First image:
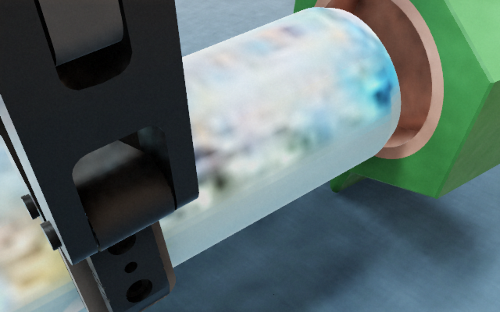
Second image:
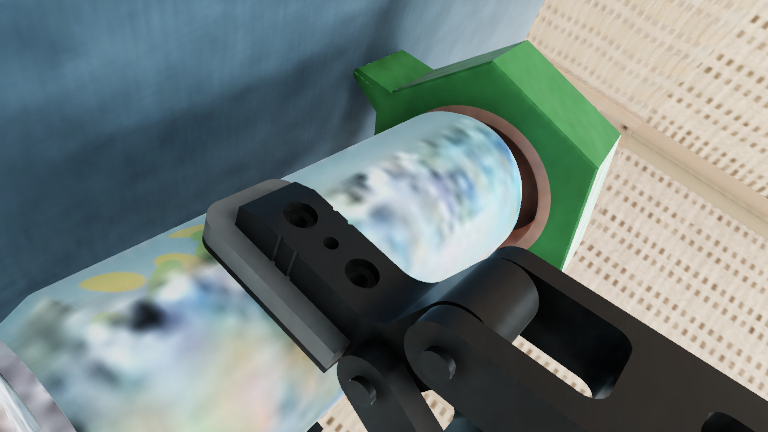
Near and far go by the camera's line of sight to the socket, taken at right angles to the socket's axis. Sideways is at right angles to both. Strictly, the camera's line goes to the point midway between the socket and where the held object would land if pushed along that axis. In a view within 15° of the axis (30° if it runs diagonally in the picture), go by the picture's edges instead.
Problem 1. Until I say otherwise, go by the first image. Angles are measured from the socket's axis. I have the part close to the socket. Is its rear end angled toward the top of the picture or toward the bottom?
Bottom

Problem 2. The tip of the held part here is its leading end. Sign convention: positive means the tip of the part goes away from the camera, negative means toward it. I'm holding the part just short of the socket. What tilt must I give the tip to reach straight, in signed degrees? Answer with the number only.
3

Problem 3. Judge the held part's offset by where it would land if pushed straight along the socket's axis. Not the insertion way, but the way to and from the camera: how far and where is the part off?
5.4 mm too far from the camera

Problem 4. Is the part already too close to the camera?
No

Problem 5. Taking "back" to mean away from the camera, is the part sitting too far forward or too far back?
too far back
